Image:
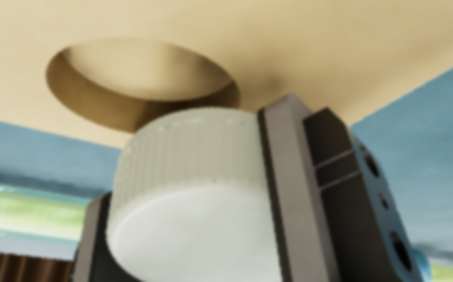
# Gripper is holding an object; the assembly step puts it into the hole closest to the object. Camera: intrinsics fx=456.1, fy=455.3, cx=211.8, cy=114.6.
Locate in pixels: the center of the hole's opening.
[145, 96]
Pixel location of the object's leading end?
[212, 175]
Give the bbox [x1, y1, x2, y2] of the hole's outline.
[45, 36, 240, 136]
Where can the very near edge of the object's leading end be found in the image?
[224, 107]
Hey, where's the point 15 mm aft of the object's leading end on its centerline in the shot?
[212, 234]
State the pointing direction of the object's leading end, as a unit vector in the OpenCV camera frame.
[0.00, -0.69, 0.73]
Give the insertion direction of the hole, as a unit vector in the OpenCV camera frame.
[0.06, -0.88, 0.46]
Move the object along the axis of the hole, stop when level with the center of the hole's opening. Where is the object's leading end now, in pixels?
[216, 111]
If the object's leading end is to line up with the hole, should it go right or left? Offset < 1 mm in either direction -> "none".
Left
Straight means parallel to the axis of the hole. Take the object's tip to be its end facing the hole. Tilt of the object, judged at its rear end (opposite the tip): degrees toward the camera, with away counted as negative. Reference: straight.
19°
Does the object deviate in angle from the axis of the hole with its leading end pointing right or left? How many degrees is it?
Left, 1 degree
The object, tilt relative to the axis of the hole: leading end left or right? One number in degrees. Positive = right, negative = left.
-1
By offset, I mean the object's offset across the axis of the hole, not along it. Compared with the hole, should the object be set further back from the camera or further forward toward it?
Further forward
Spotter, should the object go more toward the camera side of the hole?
Yes
